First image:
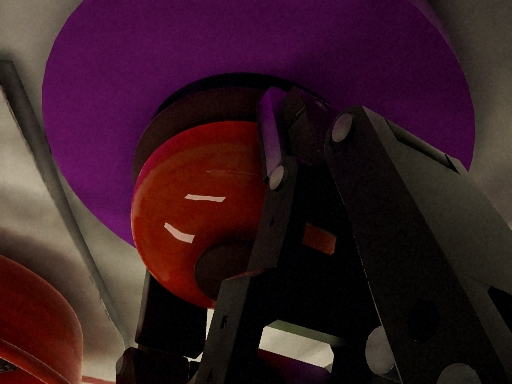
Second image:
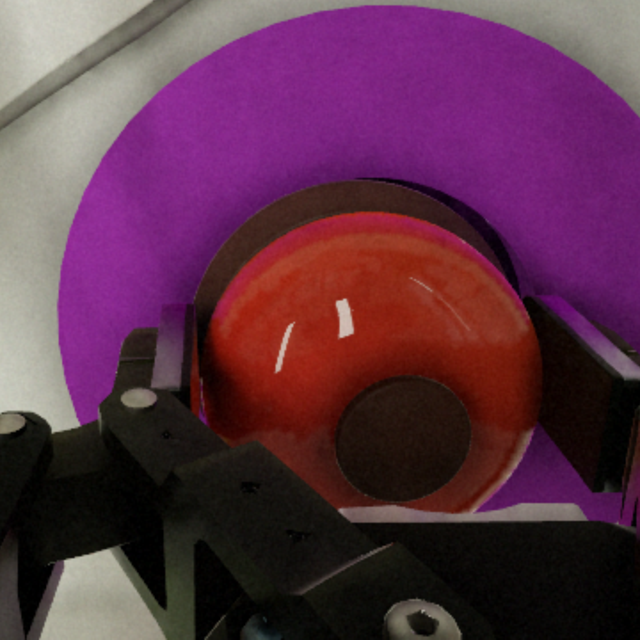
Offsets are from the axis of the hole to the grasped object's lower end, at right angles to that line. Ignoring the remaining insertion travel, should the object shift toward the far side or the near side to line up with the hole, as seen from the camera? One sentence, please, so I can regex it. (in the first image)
It should shift toward the near side.
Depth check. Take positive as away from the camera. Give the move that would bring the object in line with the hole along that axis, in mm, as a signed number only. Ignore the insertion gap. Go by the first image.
-4
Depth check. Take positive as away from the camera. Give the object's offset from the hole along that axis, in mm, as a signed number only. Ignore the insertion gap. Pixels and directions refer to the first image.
+4
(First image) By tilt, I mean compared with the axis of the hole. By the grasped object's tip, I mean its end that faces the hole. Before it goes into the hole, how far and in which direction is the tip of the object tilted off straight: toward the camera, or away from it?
8° away from the camera
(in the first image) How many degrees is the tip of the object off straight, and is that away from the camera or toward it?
8°, away from the camera
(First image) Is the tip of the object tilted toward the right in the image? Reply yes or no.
no
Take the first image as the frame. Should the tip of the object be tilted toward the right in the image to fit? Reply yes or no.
yes
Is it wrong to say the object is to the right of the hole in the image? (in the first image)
Yes
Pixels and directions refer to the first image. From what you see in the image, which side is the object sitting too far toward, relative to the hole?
The left
